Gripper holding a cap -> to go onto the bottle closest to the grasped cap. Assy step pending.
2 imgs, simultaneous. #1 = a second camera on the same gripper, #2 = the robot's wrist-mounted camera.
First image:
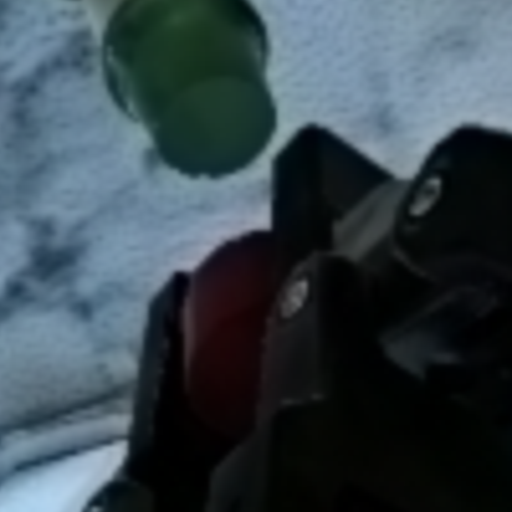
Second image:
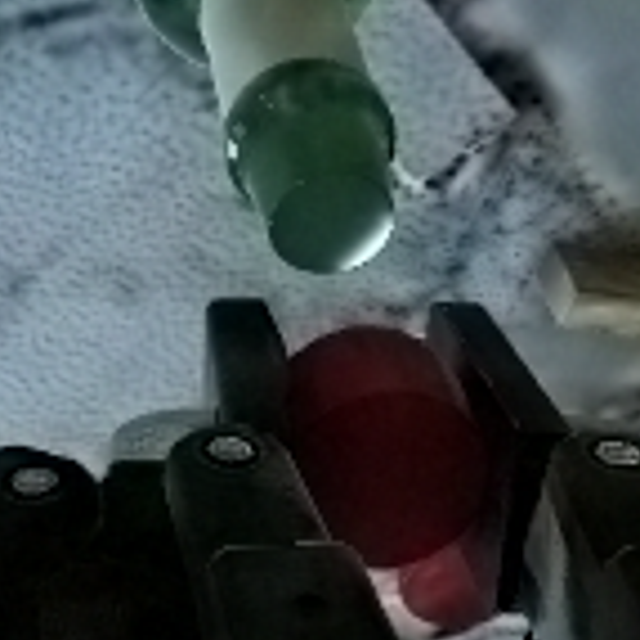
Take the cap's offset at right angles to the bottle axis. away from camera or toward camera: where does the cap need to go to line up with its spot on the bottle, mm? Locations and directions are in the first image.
toward camera, 2.1 mm

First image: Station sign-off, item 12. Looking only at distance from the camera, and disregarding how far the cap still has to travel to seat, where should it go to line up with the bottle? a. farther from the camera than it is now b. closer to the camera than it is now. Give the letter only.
b

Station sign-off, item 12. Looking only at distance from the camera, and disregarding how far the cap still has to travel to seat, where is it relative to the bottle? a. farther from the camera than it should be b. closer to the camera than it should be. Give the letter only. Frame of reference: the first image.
a

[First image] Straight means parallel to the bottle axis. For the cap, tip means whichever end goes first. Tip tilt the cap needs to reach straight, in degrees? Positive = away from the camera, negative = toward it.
-9.2°

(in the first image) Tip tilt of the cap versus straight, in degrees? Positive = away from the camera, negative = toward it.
+9.2°

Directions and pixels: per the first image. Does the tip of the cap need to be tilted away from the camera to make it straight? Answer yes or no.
no

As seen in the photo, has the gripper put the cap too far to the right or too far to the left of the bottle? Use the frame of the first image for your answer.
It has put it too far to the left.

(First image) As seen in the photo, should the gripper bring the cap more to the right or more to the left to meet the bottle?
It should bring it more to the right.

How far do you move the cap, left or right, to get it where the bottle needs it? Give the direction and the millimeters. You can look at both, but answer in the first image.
1.1 mm right

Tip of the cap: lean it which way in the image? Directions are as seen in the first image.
Left

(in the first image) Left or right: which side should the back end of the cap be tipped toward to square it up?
Right
